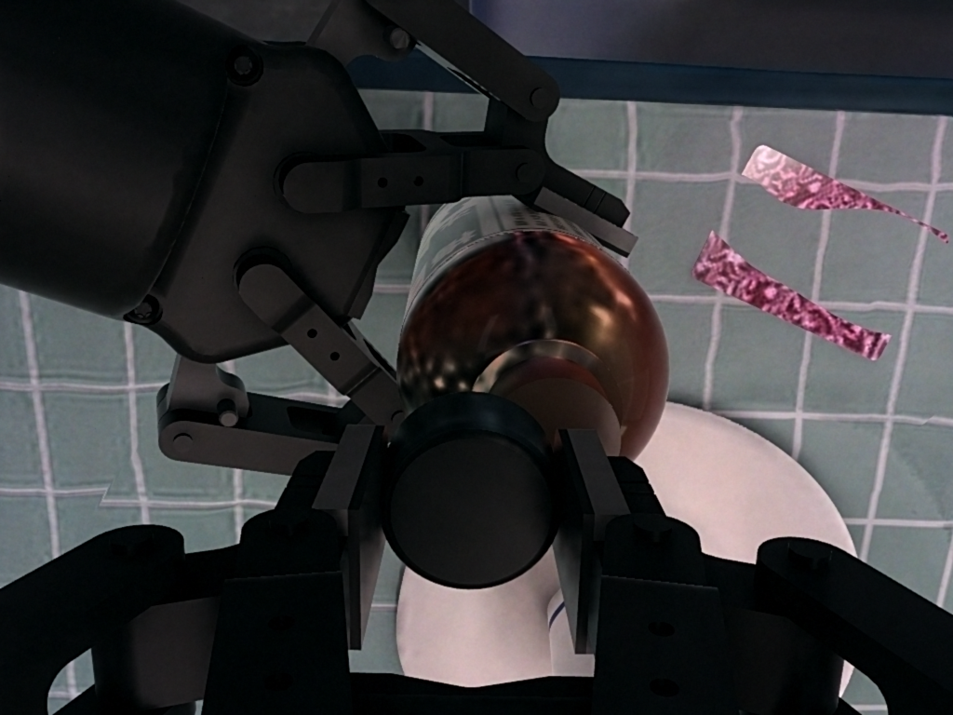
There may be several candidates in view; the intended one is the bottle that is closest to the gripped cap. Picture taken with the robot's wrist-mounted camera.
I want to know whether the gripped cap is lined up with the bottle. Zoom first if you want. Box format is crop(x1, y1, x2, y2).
crop(210, 150, 660, 600)
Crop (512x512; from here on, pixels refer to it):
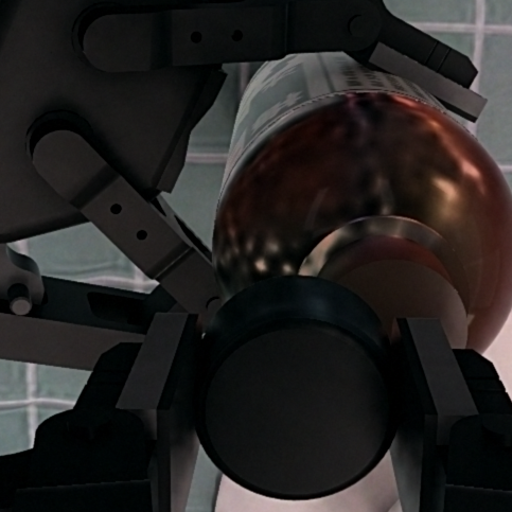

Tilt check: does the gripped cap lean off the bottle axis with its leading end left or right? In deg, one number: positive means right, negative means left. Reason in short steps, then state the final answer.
Leading end at (295, 365)
10 mm back along its center line: (296, 393)
If it were straight, that would be at (297, 392)
The difference has a component of 1.1 px left
At about 6.72 px/mm, that's 1.1 / 6.72 = 0.2 mm
Its back end leans asin(0.2 / 10) = 1° that way, so its leading end points right
Final answer: +1

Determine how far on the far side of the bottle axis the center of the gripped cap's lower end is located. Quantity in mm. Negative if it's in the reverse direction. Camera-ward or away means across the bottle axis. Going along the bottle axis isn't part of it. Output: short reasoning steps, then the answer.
Leading end at (295, 365), bottle at (390, 333)
Gap along the axis ≈ 4.0 mm
Pushed straight on, it lands at (295, 355)
Its miss has a component of 5.7 px to the far side
Scale that way ≈ 5.74 px/mm
Offset = 5.7 / 5.74 = 1.0 mm
Final answer: +1.0
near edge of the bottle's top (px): (379, 260)
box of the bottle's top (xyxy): [313, 259, 468, 404]
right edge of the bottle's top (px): (467, 320)
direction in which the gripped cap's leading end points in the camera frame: [-0.01, -0.30, 0.96]
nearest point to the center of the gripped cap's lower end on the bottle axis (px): (393, 342)
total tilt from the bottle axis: 1°
